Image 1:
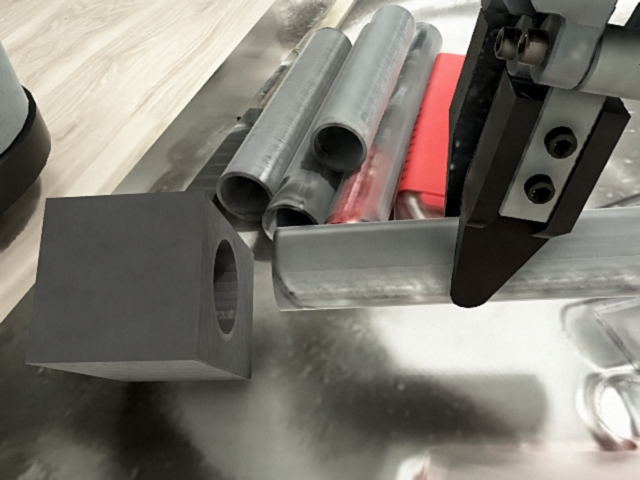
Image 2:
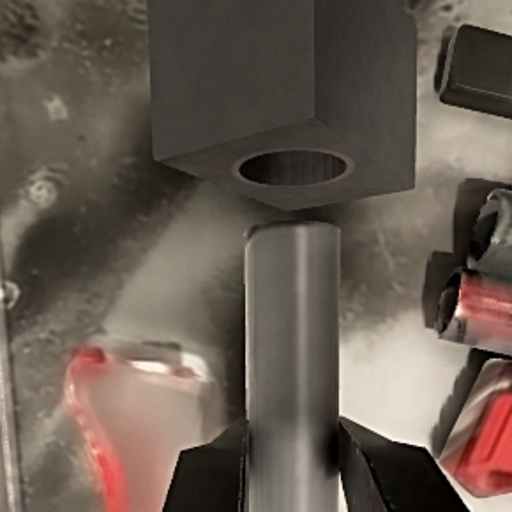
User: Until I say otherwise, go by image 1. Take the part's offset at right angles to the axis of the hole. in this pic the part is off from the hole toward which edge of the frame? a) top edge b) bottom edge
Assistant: a
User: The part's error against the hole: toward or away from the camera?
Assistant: Toward
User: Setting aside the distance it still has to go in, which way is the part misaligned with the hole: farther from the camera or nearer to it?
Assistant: Nearer
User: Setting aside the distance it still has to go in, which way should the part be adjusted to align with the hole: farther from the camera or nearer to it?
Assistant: Farther
